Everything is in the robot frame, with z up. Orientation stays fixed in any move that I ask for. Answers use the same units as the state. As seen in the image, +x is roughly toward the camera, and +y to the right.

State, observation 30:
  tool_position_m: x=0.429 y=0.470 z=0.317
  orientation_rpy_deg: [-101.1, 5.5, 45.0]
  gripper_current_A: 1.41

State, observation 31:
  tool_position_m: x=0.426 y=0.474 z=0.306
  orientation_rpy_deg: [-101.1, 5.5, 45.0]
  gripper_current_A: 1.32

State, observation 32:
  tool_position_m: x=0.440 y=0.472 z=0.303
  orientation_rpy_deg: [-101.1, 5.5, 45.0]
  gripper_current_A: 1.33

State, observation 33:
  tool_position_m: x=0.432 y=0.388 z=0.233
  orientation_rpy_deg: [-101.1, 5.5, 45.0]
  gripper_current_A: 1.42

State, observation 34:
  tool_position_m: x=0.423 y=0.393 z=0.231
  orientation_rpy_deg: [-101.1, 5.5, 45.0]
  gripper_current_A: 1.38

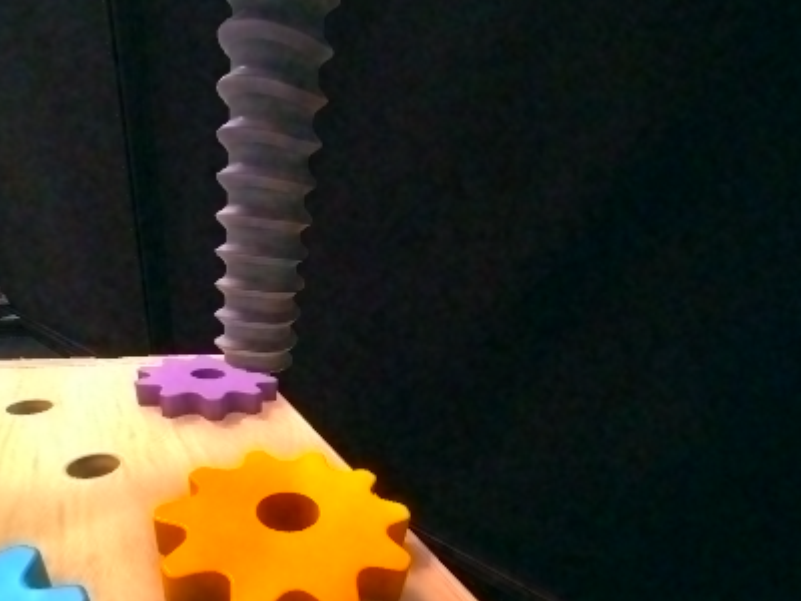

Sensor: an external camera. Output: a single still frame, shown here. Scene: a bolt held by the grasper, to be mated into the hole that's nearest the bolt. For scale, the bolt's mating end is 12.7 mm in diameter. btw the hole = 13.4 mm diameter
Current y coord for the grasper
0.393
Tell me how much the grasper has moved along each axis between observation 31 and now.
x=-0.003 y=-0.081 z=-0.075
